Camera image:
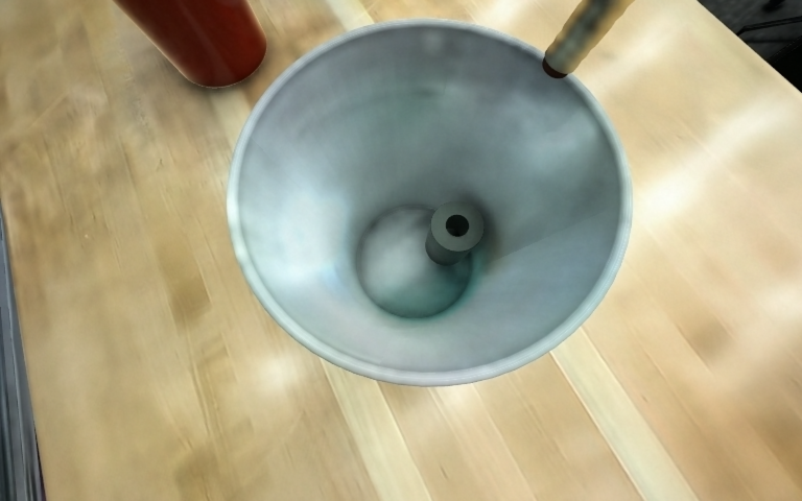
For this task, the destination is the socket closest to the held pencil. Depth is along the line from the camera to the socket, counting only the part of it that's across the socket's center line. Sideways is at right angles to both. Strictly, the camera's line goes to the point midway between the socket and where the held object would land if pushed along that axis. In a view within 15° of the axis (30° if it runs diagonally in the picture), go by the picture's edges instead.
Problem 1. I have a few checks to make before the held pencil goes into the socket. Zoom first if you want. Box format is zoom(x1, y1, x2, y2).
zoom(370, 0, 690, 320)
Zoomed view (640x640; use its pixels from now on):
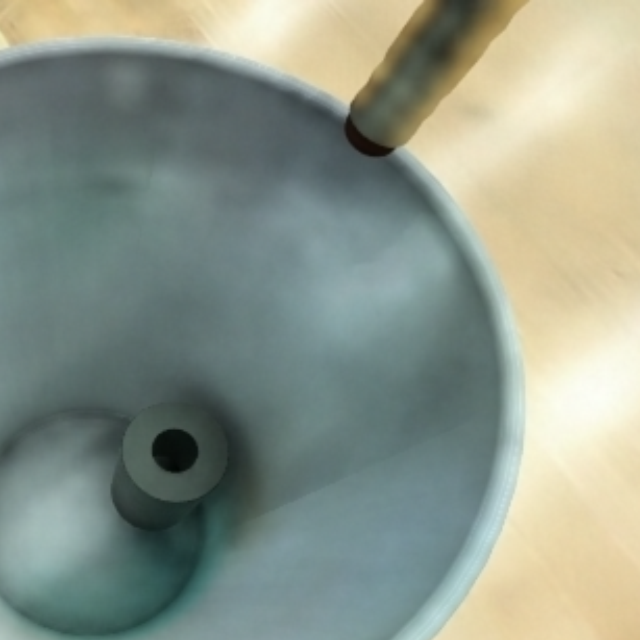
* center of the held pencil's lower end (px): (365, 139)
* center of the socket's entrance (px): (174, 450)
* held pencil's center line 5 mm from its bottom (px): (403, 90)
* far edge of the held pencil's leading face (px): (373, 124)
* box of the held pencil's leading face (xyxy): [339, 118, 391, 162]
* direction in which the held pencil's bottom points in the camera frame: [-0.18, 0.29, 0.94]
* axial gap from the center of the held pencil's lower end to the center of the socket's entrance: 81.8 mm
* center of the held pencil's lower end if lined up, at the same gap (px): (320, 194)
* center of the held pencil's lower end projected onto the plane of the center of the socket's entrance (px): (194, 425)
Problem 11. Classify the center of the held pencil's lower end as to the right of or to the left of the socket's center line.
right
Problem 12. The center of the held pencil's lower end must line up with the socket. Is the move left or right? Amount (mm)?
left, 1.1 mm
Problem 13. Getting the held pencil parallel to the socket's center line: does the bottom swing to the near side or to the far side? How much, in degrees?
far side, 10°
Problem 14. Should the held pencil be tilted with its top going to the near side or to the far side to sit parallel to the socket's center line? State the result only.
near side
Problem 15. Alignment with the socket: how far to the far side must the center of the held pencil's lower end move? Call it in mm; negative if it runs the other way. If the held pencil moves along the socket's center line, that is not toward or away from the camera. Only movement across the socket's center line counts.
-8.8
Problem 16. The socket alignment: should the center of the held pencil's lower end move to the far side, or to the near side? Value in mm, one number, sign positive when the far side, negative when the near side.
-8.8
